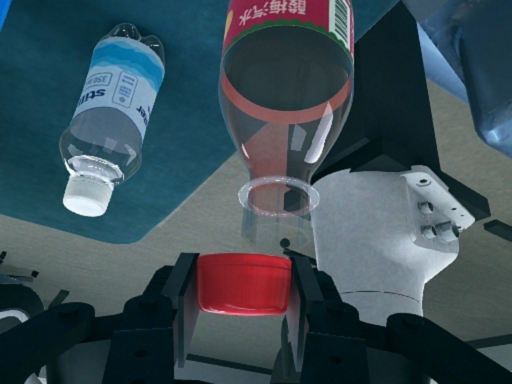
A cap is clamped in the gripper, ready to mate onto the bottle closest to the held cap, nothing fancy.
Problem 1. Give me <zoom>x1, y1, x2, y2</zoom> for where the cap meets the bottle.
<zoom>180, 140, 400, 360</zoom>
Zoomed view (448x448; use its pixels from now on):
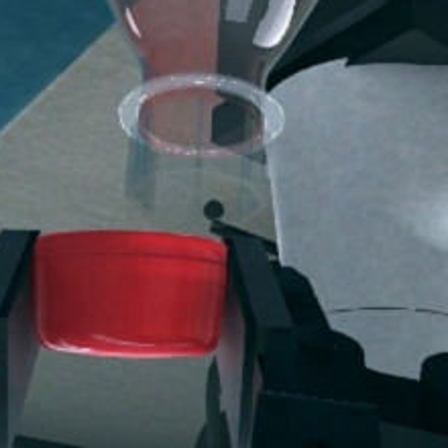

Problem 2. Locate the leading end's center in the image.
[131, 242]

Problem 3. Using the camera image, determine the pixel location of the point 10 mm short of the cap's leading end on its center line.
[129, 303]

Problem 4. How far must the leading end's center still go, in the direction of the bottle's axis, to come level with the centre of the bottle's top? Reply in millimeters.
12.7 mm

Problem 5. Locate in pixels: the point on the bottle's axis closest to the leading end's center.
[192, 266]

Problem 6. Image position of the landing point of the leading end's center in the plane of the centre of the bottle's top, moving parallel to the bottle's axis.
[138, 174]

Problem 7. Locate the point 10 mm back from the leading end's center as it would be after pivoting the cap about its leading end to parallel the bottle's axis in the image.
[126, 300]

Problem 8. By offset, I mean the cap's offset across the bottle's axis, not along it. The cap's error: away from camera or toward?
Toward the camera.

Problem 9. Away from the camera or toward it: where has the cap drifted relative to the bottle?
Toward it

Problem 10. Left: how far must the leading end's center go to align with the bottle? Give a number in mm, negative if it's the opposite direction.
-10.7

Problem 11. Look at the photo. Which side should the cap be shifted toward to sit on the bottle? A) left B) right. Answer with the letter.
B

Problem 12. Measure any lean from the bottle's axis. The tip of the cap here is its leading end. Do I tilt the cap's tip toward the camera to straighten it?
No.

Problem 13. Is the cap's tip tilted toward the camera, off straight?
Yes.

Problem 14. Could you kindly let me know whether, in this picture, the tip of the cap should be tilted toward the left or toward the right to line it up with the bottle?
The tip should be tilted toward the right.

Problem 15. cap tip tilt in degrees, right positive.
-2.8
